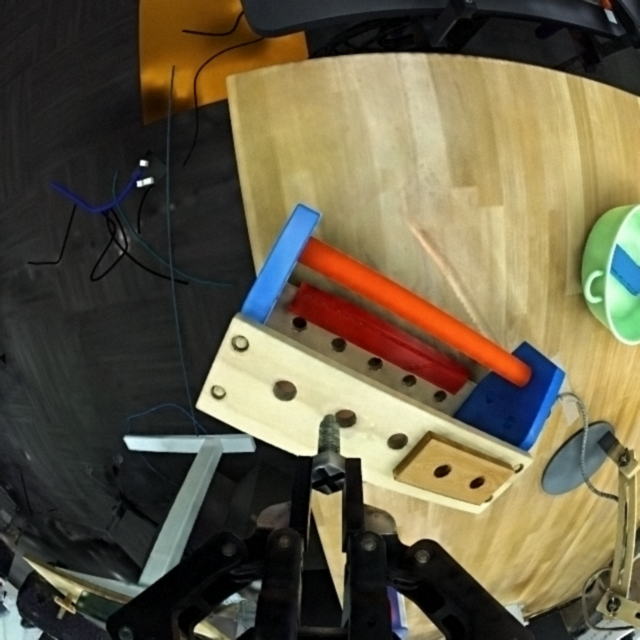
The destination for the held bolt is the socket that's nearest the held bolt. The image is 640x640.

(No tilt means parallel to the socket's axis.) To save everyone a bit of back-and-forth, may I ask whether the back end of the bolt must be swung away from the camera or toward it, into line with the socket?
Away
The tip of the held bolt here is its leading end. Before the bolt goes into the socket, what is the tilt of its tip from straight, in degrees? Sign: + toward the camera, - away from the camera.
-5°
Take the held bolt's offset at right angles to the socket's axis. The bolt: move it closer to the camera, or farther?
Farther
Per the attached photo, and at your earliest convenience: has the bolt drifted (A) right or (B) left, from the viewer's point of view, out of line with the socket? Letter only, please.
B
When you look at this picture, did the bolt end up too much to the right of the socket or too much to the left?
left
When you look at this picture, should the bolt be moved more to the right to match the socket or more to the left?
right
